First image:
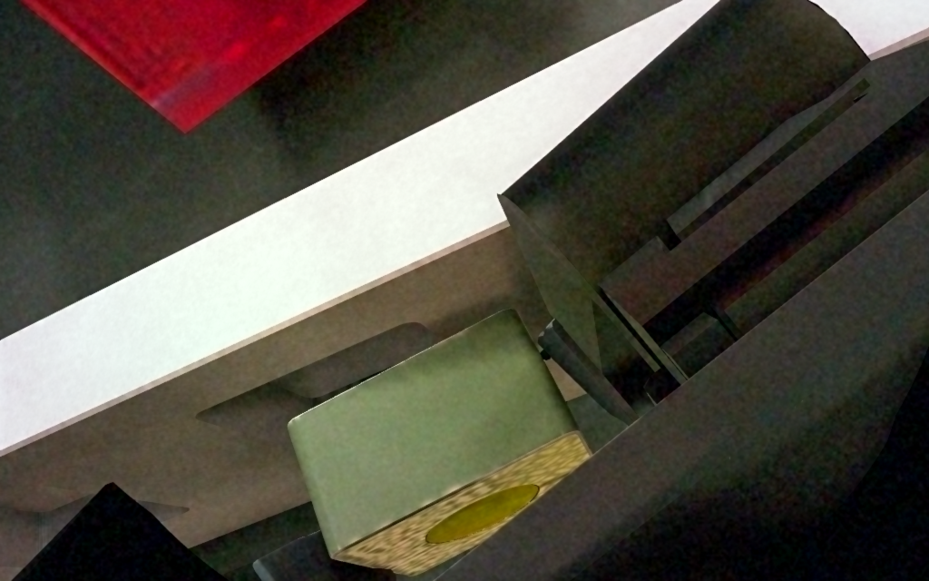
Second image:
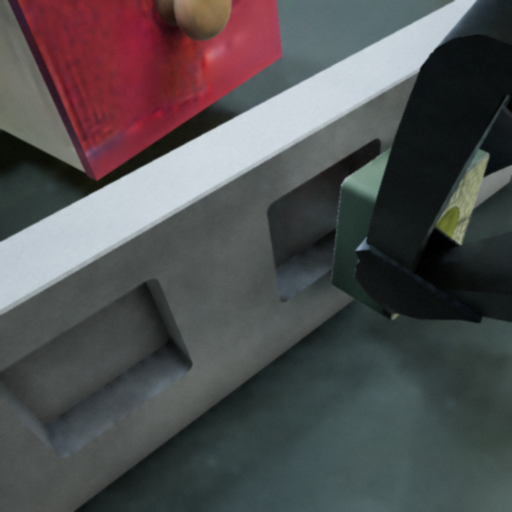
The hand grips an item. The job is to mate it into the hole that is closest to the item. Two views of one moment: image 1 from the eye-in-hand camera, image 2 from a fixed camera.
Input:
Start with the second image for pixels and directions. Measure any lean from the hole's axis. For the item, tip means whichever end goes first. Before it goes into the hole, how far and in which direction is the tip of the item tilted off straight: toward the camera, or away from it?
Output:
5.9° toward the camera
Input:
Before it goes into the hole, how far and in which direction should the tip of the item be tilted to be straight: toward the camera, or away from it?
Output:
5.9° away from the camera
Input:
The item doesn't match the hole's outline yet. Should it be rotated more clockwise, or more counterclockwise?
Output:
It should be rotated more counterclockwise.
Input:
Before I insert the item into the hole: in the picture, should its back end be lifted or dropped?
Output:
Dropped
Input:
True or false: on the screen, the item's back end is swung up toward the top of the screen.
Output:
True
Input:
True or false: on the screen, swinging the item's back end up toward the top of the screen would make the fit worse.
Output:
True
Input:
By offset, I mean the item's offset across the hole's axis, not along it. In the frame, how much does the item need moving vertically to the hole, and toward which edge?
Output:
11.3 mm, toward the bottom edge
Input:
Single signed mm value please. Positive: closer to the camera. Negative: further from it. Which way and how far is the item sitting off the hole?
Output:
-7.0
